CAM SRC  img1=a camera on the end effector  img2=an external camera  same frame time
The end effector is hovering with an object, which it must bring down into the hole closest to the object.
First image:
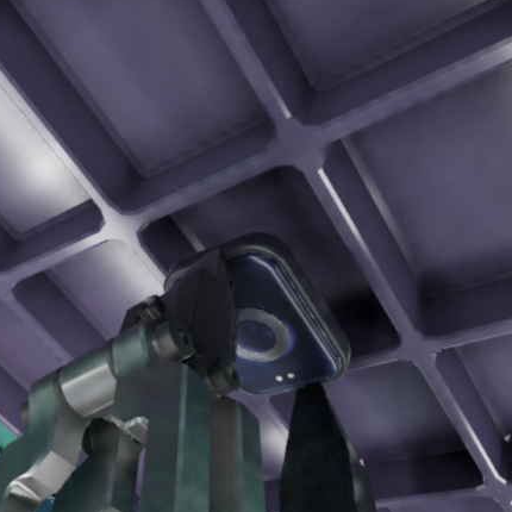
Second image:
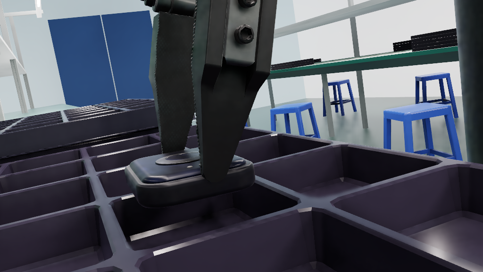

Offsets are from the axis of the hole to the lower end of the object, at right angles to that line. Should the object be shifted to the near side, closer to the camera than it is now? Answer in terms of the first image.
Yes
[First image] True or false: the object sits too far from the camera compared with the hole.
True
